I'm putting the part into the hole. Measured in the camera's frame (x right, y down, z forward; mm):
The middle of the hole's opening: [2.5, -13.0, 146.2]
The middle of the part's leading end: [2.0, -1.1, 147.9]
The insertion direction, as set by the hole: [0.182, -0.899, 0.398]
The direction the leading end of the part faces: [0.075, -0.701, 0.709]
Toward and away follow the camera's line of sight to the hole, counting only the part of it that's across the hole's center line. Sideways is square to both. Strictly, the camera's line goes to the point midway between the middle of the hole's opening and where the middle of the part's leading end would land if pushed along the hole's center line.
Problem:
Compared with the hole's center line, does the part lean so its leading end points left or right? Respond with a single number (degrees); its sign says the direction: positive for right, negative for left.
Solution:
-4
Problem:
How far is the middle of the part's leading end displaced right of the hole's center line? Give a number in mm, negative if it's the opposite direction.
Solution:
2
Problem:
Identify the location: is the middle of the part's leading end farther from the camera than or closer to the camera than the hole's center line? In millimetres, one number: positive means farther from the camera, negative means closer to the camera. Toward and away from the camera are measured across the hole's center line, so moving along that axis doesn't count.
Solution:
6
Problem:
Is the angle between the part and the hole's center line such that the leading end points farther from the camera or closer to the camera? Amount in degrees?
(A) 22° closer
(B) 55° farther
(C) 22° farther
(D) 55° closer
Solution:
C
